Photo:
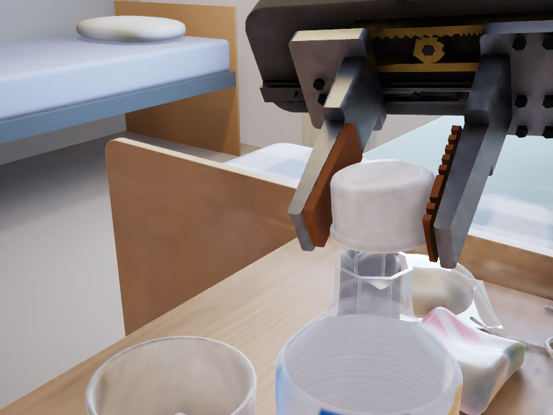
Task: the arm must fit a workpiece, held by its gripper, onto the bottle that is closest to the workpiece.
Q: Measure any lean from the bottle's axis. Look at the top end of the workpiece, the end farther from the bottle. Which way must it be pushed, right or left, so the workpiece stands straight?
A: Right

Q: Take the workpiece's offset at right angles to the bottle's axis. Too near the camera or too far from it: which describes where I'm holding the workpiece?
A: Too near the camera.

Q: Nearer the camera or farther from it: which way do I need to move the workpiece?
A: Farther from it.

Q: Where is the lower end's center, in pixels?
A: (384, 231)

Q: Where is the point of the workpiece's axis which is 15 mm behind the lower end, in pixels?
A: (381, 180)

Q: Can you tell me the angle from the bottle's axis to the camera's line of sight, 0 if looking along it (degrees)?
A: 64°

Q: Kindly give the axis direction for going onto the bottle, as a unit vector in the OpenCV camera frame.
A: [0.01, 0.93, 0.37]

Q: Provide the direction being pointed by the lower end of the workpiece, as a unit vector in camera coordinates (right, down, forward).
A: [0.12, 0.93, 0.36]

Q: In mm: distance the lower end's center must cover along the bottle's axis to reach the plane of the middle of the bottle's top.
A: 14.3 mm

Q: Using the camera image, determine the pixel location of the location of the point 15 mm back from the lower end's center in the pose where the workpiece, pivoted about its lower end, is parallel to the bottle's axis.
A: (387, 180)

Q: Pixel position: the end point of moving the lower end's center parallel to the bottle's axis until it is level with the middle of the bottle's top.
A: (382, 276)
